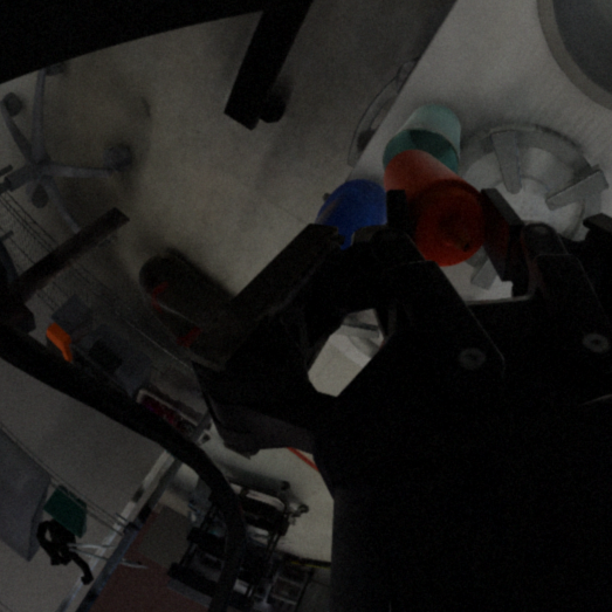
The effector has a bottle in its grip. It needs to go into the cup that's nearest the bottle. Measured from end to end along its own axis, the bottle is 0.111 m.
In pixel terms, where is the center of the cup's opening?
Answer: (420, 164)
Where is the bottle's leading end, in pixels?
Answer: (413, 178)
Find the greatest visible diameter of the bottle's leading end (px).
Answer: 60
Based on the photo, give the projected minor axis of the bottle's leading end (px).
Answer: 57
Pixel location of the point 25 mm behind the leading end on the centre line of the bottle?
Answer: (420, 188)
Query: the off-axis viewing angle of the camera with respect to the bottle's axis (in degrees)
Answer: 15.0
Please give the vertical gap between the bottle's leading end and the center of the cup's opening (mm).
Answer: 16
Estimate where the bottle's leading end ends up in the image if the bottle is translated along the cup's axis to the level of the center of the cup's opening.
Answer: (417, 166)
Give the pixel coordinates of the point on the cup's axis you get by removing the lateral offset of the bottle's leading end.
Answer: (416, 176)
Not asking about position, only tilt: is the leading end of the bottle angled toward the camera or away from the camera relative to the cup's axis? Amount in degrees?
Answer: 19.8 degrees away
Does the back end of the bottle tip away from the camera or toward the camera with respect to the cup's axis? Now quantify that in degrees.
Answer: 19.8 degrees toward
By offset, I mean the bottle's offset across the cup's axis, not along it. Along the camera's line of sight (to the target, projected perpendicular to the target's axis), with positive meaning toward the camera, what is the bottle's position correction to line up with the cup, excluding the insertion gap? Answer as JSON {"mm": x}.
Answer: {"mm": 2}
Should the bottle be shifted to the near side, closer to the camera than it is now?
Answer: Yes
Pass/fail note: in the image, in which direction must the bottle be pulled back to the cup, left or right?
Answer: Right
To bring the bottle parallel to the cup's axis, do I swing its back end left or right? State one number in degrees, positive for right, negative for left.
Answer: -12.8
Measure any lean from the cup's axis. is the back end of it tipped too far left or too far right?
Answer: right
